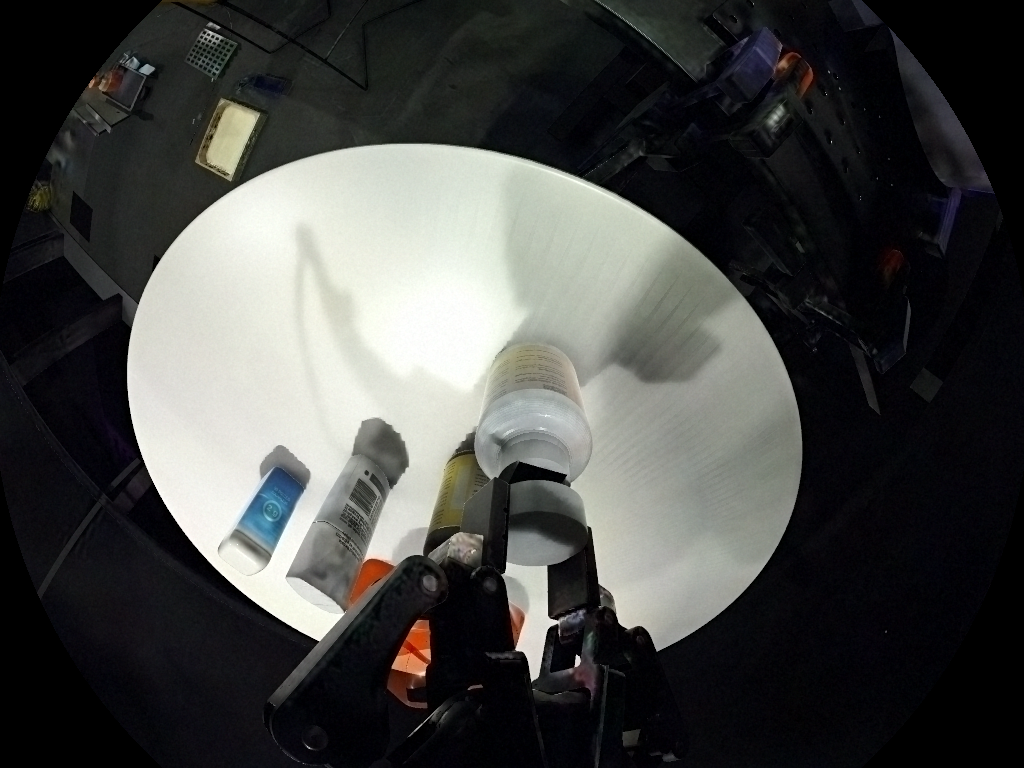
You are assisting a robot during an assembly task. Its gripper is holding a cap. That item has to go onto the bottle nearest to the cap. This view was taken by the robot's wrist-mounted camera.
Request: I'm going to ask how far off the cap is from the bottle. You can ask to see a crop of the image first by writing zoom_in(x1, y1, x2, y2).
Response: zoom_in(450, 400, 610, 560)
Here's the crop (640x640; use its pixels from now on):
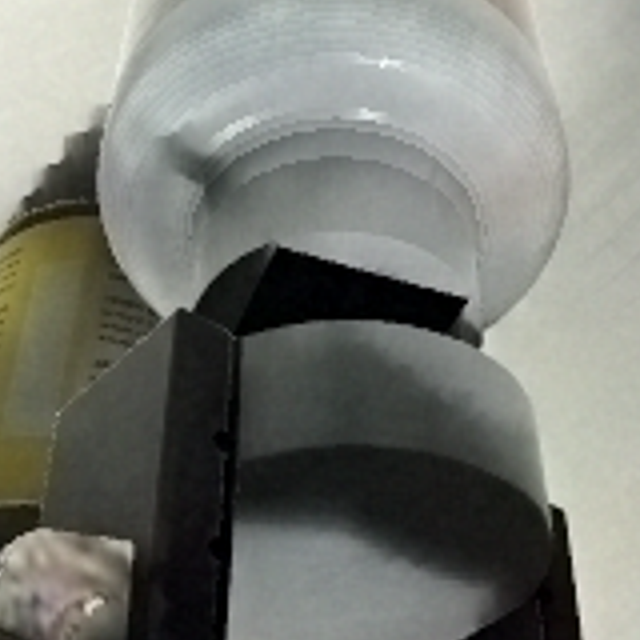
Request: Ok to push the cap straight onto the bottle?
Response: Not yet. Swing the cap's rear end 4° closer to the camera, pivoting on its leading end. Shift the cap 0.0034 m closer to the camera. Then push it straight on.
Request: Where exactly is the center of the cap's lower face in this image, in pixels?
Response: [341, 450]
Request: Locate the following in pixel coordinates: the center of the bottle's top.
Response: [336, 342]
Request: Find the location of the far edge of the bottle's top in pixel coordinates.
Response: [337, 439]
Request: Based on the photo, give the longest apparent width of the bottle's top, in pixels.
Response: 294 px
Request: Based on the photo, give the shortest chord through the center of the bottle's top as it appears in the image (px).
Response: 205 px
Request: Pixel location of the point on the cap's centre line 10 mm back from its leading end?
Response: [343, 531]
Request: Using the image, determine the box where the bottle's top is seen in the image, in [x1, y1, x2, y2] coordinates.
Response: [190, 232, 483, 438]
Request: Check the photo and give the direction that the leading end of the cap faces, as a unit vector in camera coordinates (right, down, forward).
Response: [0.03, -0.53, 0.85]
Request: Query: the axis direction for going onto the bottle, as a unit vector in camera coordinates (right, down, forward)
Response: [0.04, -0.48, 0.88]
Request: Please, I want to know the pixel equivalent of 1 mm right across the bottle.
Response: 9.6
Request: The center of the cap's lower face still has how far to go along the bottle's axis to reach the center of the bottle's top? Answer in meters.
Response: 0.0121 m
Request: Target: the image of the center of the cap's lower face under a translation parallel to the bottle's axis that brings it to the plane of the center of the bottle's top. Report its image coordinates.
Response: [340, 364]
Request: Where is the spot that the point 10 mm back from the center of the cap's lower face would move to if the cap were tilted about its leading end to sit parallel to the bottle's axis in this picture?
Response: [342, 528]
